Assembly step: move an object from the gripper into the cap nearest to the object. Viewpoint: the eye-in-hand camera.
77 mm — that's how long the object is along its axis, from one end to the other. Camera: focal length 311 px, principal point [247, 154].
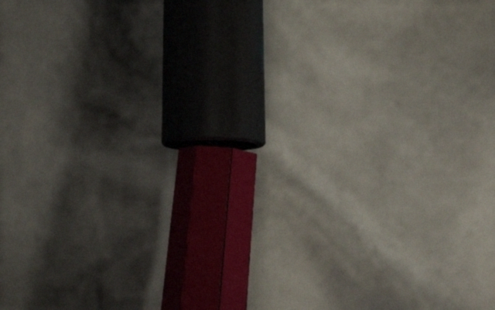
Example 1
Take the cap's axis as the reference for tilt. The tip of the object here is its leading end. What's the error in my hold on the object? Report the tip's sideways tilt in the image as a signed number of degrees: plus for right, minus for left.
5°

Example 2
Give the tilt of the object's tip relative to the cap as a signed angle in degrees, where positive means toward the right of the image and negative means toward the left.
+5°

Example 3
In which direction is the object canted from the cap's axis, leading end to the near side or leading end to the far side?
Far side

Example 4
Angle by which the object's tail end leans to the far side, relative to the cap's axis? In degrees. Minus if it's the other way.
-4

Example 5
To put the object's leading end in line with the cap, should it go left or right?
Left

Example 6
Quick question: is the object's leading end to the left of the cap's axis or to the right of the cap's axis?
Right

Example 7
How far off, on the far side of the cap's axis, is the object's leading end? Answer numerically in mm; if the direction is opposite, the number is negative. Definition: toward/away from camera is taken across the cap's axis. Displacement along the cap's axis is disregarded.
-2.0

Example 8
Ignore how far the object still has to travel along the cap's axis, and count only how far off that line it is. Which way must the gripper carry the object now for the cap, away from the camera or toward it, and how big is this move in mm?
Away from the camera, 2.0 mm.
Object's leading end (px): [219, 153]
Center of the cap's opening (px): [214, 145]
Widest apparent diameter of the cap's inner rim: 87 px
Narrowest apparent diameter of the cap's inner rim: 11 px
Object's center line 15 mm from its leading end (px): [210, 251]
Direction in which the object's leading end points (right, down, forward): [0.07, -0.98, 0.17]
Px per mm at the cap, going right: 6.1
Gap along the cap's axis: 1.5 mm
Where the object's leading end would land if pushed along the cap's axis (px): [219, 144]
